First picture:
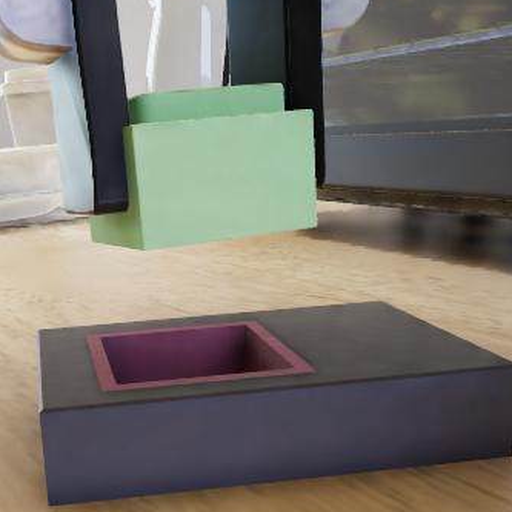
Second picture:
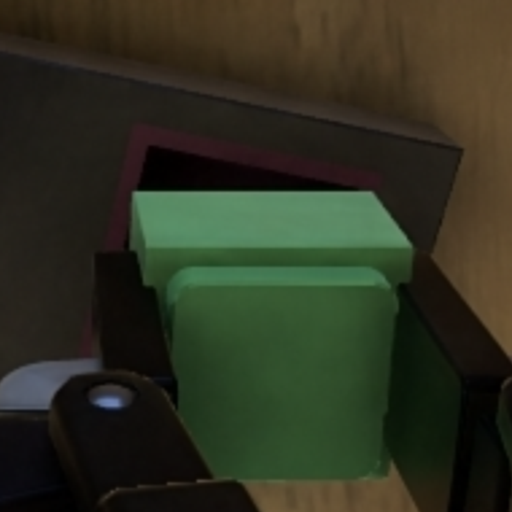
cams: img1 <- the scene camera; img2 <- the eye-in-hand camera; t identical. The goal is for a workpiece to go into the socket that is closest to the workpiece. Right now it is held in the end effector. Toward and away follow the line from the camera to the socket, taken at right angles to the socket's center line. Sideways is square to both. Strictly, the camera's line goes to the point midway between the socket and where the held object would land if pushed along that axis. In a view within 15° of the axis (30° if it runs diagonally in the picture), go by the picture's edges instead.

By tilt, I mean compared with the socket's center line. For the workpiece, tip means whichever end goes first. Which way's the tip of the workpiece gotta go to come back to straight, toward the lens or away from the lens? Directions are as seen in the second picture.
Away
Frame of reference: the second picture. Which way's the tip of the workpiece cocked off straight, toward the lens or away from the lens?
Toward
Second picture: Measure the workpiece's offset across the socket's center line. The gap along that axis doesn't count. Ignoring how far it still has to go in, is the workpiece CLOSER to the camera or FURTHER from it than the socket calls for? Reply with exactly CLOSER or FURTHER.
CLOSER
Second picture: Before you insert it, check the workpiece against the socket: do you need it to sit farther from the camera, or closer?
Farther
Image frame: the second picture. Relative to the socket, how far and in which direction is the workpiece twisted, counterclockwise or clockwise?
It's twisted 11° counterclockwise.
